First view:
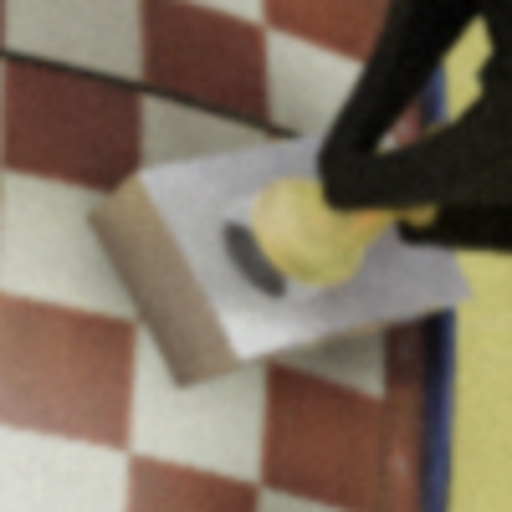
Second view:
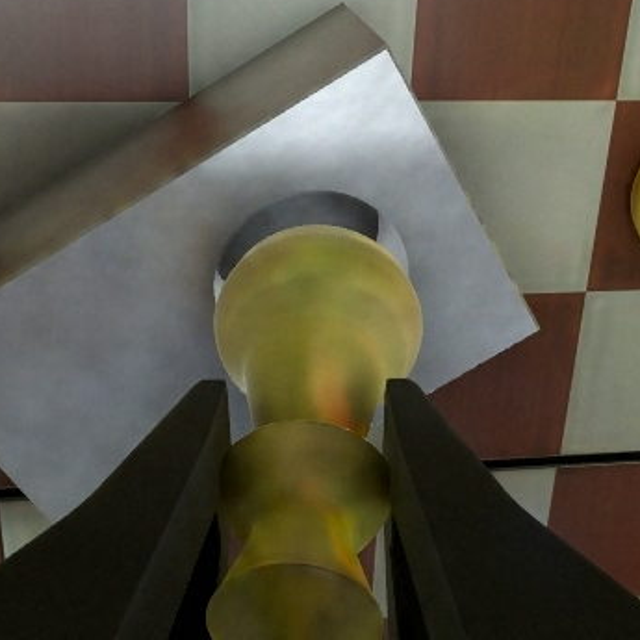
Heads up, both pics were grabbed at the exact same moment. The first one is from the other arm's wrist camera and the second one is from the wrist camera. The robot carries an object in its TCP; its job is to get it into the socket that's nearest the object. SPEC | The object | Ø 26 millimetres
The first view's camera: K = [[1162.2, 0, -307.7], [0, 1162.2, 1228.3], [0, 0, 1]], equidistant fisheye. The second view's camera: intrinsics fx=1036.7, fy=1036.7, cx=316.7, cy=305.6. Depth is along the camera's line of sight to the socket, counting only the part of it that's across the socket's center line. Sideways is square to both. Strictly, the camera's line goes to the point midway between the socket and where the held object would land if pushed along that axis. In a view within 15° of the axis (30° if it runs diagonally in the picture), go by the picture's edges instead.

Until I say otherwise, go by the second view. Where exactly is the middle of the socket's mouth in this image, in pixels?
(312, 284)
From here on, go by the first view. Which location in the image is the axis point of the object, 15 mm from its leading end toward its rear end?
(339, 216)
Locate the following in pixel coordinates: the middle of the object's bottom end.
(294, 239)
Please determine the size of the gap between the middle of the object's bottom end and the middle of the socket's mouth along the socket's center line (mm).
7.6 mm
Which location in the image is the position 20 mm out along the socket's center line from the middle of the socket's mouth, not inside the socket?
(321, 221)
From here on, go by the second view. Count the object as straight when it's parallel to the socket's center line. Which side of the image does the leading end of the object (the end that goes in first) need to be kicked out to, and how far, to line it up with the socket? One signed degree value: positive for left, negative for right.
14°
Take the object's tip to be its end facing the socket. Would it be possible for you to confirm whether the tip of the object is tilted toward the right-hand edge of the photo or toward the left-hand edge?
It is tilted toward the right-hand edge.
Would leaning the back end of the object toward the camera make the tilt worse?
No
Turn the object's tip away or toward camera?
away
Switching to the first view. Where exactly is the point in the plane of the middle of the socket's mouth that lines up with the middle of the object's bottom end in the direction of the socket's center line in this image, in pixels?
(277, 248)
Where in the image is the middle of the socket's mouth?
(276, 247)
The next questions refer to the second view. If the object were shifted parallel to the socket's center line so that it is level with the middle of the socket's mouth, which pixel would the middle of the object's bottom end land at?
(311, 281)
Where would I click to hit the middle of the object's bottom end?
(319, 305)
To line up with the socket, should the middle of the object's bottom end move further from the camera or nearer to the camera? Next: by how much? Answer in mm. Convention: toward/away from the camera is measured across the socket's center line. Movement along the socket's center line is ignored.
further, 0.4 mm
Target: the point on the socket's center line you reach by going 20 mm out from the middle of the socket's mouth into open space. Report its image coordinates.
(337, 352)
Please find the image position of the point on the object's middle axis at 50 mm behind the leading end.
(295, 618)
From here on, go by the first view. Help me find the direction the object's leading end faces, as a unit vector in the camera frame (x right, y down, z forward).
[-0.23, -0.30, 0.92]
